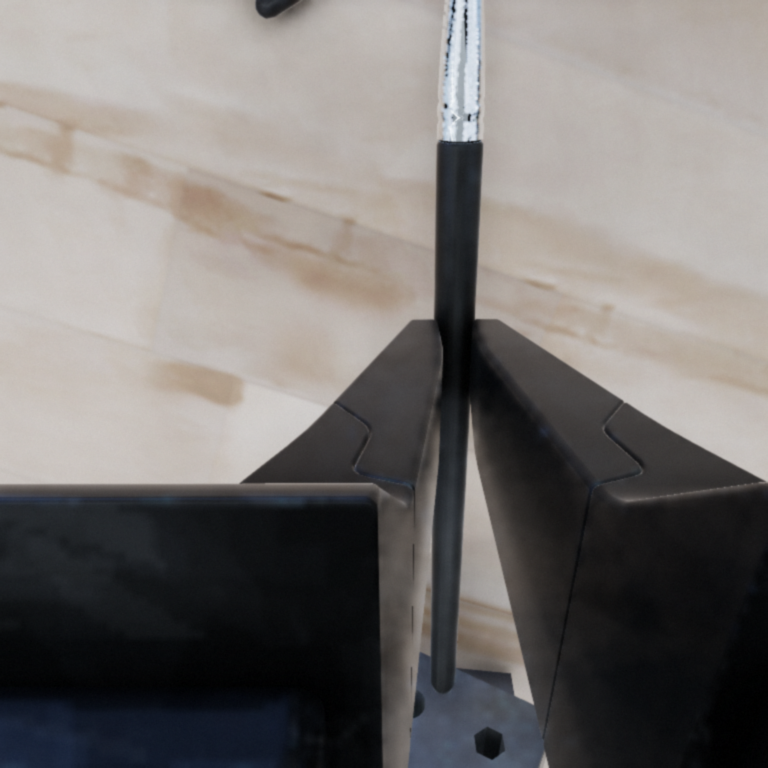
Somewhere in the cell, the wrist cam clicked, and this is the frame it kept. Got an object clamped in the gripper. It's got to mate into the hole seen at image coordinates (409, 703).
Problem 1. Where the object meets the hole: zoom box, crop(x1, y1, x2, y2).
crop(340, 540, 530, 730)
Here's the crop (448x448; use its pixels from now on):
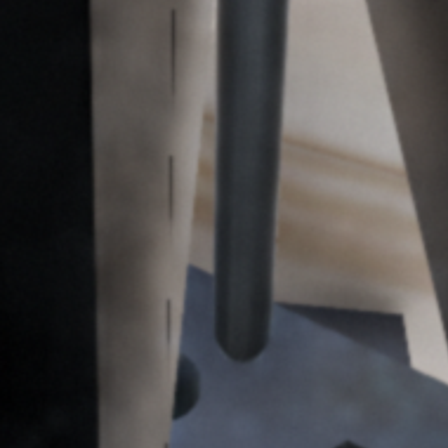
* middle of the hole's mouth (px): (163, 384)
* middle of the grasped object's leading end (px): (241, 351)
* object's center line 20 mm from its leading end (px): (246, 176)
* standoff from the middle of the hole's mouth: 0.0069 m
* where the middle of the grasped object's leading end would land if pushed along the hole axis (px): (239, 392)

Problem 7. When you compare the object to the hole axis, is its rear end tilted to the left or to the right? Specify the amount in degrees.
1° left

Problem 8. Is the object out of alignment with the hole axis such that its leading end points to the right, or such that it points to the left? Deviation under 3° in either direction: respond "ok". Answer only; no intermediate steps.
ok

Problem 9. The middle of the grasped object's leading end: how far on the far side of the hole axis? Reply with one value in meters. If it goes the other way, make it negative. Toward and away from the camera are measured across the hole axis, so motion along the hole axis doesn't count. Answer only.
-0.0003

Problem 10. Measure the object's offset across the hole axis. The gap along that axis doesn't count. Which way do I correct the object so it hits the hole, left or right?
left

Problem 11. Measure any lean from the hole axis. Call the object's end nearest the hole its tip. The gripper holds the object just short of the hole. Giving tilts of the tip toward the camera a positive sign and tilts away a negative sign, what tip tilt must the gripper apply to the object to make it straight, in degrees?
-11°

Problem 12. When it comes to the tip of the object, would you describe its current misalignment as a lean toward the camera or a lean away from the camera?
Toward
